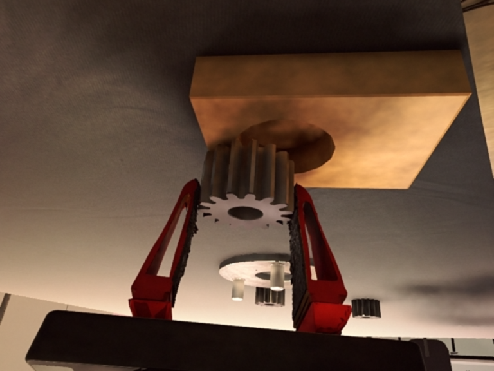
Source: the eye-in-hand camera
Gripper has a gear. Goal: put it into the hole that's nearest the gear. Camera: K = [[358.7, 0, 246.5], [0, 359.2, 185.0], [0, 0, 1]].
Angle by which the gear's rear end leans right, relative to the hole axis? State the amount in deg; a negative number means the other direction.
0

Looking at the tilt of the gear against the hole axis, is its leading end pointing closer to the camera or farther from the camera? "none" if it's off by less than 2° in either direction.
none

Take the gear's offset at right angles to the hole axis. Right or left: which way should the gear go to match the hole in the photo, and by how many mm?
Right, 15.6 mm

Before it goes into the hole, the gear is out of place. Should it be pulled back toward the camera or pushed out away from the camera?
Pulled back
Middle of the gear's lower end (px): (248, 163)
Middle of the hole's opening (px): (283, 150)
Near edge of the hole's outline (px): (288, 119)
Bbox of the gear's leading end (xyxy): [204, 138, 294, 184]
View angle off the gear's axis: 60°

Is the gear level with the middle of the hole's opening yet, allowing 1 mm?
Yes
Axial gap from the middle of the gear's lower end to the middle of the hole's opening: 0.6 mm
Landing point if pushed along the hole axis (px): (249, 162)
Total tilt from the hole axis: 0°
